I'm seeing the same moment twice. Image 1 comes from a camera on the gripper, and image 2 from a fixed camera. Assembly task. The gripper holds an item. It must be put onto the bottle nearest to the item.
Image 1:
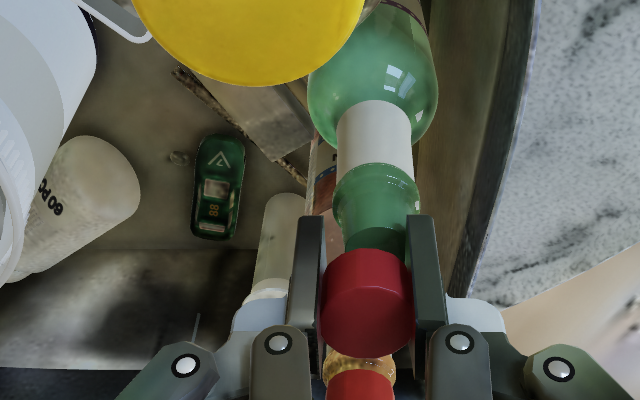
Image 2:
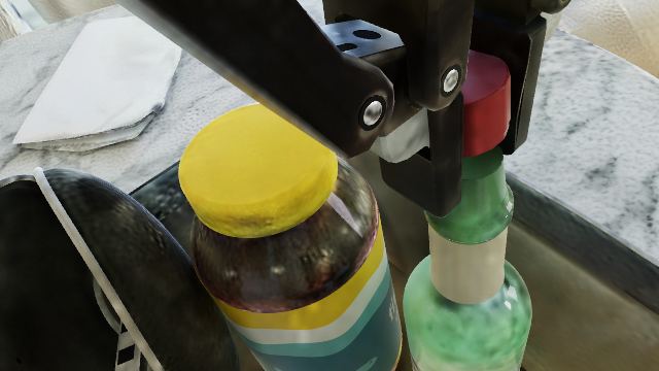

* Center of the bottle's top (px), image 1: (377, 251)
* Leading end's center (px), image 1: (365, 284)
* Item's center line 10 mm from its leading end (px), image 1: (366, 311)
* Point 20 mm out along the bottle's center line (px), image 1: (380, 307)
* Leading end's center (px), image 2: (459, 126)
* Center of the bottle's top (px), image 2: (468, 155)
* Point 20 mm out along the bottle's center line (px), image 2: (469, 95)
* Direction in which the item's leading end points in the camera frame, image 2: [0.24, 0.70, 0.67]
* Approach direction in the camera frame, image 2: [0.19, 0.66, 0.73]
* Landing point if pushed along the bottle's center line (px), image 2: (459, 161)
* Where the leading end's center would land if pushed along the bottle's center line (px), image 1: (365, 250)
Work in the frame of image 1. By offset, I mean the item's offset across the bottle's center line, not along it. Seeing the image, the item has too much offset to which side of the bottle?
The left
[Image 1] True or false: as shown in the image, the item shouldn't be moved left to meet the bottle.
True
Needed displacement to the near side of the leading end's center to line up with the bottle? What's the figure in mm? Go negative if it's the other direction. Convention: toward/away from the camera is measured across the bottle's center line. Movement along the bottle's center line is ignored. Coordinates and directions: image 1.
-0.5
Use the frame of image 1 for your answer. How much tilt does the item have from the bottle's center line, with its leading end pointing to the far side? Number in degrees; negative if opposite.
5.3
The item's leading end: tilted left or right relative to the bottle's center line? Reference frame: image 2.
Right
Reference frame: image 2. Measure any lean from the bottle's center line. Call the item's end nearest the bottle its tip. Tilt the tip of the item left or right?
Left
